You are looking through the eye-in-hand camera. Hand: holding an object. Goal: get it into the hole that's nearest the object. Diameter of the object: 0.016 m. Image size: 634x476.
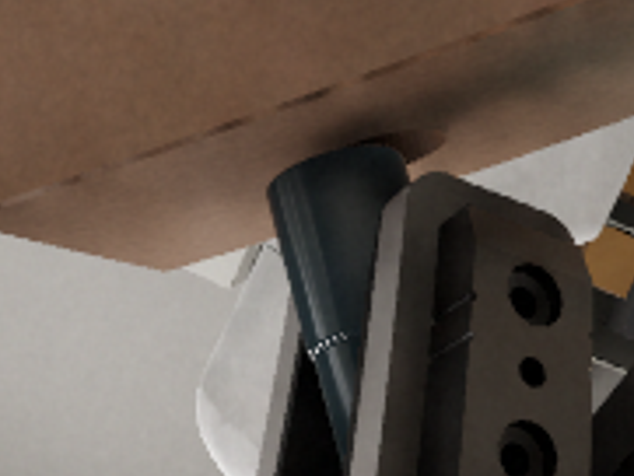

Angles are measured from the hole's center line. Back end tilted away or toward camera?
toward
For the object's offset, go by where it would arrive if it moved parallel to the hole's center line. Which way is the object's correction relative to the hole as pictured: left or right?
Right
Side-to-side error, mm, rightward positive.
-5.4 mm
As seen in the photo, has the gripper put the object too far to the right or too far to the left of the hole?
It has put it too far to the left.
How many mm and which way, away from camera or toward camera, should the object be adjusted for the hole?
8.2 mm away from the camera.
